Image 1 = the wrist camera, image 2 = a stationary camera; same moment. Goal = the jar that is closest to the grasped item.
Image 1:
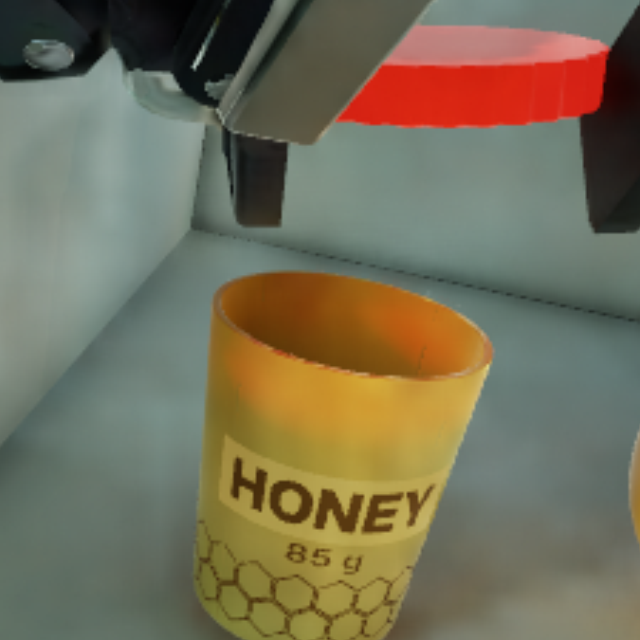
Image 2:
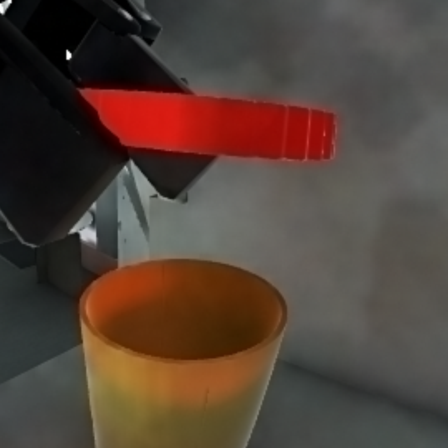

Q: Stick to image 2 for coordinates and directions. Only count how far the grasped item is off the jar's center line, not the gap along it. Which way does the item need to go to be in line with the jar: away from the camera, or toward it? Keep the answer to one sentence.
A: It needs to go away from the camera.
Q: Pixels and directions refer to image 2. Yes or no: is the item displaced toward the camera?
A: Yes
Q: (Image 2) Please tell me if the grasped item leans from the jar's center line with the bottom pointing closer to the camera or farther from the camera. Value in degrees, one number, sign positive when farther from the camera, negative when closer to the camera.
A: -8
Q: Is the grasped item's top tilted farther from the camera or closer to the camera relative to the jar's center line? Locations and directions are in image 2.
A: farther
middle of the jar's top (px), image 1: (352, 319)
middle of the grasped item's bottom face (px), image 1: (427, 96)
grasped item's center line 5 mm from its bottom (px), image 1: (430, 62)
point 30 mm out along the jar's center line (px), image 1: (393, 132)
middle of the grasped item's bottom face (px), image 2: (195, 143)
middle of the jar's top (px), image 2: (184, 301)
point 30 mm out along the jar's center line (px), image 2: (189, 164)
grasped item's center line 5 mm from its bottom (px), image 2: (197, 115)
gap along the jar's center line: 35 mm
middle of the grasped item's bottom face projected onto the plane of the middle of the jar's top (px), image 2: (187, 314)
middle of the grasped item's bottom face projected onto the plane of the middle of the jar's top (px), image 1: (378, 317)
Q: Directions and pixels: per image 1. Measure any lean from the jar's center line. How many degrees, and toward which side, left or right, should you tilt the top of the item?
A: 9 degrees, right
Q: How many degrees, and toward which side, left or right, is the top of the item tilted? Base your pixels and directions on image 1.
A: 9 degrees, left
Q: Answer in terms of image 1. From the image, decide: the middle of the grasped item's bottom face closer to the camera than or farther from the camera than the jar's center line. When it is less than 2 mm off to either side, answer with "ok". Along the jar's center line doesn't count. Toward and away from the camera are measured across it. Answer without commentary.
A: farther
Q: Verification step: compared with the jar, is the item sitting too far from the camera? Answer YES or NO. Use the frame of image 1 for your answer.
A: YES
